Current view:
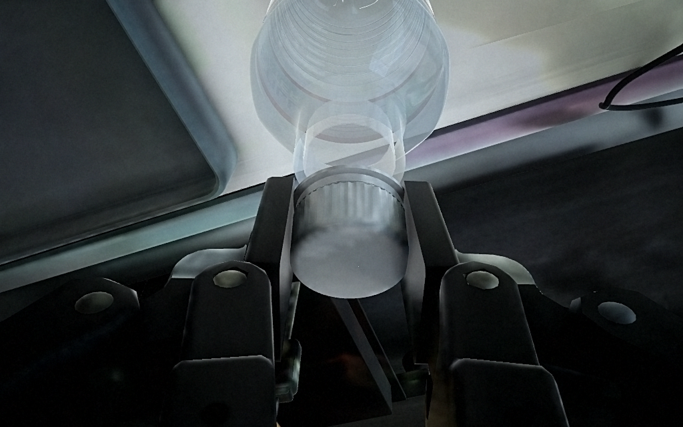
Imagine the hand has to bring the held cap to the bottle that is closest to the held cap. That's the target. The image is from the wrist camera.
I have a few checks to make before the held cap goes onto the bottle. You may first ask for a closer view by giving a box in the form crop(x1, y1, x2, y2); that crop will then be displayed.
crop(220, 30, 470, 280)
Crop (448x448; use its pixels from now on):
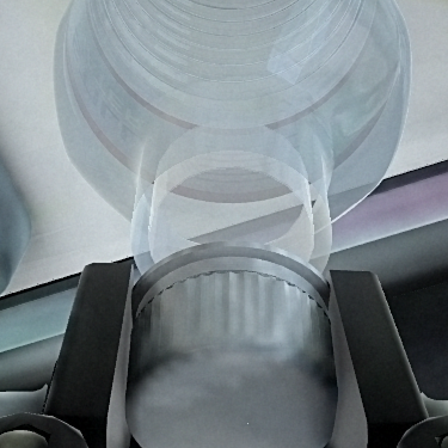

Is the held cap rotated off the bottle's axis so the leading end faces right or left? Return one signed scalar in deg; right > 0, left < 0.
-1

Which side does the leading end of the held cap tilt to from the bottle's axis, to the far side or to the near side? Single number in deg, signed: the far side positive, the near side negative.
-8

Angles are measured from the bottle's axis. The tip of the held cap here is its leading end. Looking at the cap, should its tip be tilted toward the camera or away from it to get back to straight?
away

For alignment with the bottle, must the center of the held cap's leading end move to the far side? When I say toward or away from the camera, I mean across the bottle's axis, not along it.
No

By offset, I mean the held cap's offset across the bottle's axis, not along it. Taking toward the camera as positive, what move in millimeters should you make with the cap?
4.7 mm

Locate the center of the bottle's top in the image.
[231, 241]

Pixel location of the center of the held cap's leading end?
[231, 320]

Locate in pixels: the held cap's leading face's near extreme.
[232, 237]

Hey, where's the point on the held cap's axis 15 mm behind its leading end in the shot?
[232, 410]

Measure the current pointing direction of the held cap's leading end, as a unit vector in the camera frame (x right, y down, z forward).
[0.00, -0.71, 0.70]

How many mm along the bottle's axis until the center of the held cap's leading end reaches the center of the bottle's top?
11.2 mm

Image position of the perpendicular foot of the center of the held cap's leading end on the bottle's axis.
[230, 289]

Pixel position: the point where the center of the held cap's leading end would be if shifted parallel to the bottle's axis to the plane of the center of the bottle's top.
[232, 270]
